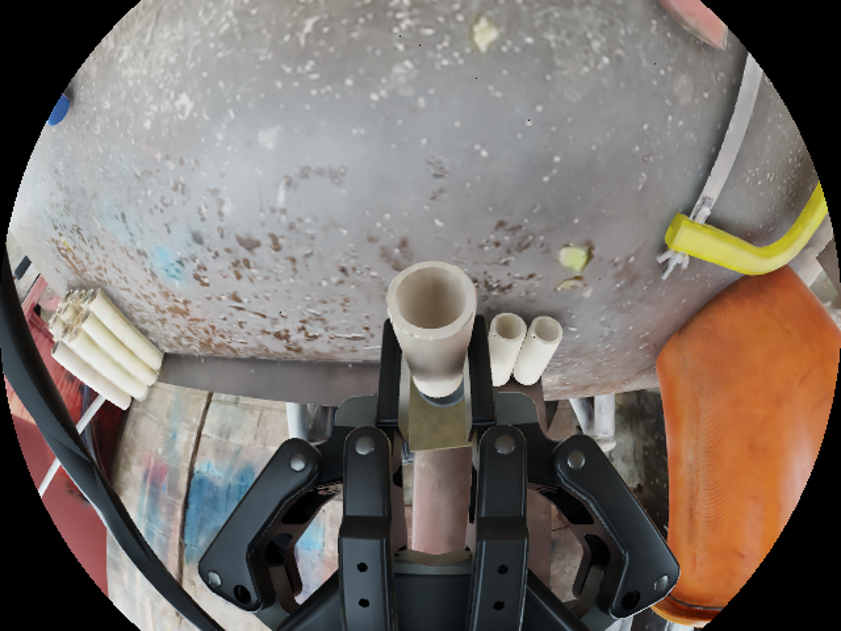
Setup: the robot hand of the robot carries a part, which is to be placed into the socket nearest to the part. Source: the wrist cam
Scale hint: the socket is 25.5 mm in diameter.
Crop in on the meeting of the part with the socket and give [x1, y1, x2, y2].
[340, 260, 510, 430]
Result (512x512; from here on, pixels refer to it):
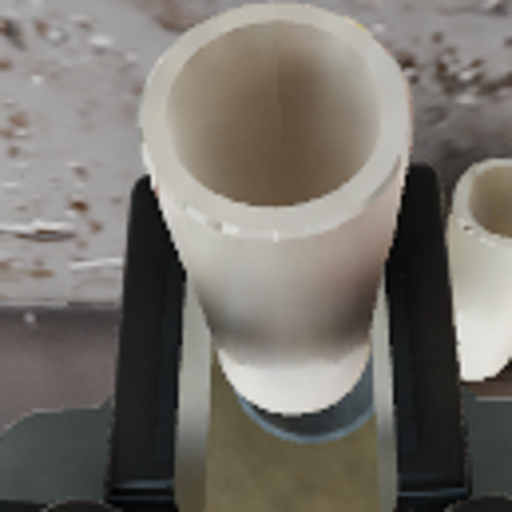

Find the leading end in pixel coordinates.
(293, 340)

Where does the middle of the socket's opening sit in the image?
(311, 362)

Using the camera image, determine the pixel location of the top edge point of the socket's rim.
(309, 289)

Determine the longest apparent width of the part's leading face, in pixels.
152 px

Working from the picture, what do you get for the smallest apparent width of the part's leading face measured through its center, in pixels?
144 px

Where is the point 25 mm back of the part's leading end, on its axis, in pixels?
(289, 281)

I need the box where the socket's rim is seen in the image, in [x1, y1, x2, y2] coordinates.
[236, 289, 385, 436]

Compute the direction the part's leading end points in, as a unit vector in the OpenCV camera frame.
[0.08, 0.47, 0.88]

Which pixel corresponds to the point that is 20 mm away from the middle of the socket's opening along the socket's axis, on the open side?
(309, 340)

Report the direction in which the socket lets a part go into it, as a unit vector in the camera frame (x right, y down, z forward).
[0.08, 0.37, 0.92]

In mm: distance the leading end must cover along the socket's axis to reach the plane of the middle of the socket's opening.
Hard to tell when looking along the axis: probably 19 to 35 mm. A look from the side would settle it.

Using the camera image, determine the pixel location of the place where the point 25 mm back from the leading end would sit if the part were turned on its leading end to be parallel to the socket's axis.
(288, 301)

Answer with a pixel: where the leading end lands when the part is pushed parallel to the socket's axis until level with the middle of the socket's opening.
(297, 365)

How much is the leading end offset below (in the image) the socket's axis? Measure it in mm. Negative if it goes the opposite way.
1

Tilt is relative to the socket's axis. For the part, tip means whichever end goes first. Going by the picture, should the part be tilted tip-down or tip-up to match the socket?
tip-up

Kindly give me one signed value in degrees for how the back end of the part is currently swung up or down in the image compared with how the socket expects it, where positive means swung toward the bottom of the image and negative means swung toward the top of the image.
-6°
